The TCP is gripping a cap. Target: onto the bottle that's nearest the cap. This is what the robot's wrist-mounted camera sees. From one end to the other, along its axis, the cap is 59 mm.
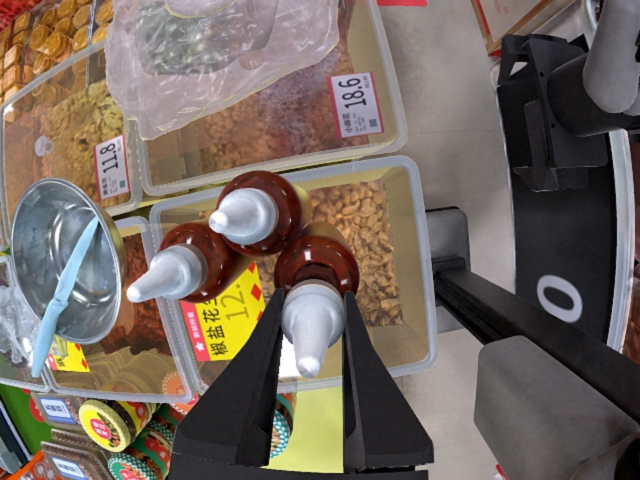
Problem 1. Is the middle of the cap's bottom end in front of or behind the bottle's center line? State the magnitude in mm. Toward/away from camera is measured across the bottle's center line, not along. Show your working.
Leading end at (313, 307), bottle at (314, 294)
Gap along the axis ≈ 3.1 mm
Pushed straight on, it lands at (314, 305)
Its miss has a component of 10.4 px away from the viewer
Scale that way ≈ 1.98 px/mm
Offset = 10.4 / 1.98 = 5.3 mm
Answer: 5.3 mm behind
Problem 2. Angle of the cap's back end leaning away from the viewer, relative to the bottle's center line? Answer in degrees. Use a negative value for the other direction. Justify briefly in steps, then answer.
If it were straight, the cap would be seen about 19° from end-on
It's seen about 20° from end-on
Its back end leans 20 - 19 = 1° away from the viewer, so its leading end points toward the viewer
Answer: +1
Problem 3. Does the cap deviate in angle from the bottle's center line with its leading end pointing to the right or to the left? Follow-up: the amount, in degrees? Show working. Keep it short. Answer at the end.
Leading end at (313, 307)
50 mm back along its center line: (310, 357)
If it were straight, that would be at (307, 356)
The difference has a component of 3.0 px to the right
At about 3.08 px/mm, that's 3.0 / 3.08 = 1.0 mm
Its back end leans asin(1.0 / 50) = 1° that way, so its leading end points to the left
Answer: 1 deg left
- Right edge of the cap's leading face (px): (343, 310)
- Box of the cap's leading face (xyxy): [284, 278, 343, 334]
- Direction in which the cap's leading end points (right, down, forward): [0.01, -0.13, 0.99]
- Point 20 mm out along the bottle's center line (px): (312, 308)
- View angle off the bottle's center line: 17 deg
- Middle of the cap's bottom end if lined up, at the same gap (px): (314, 296)
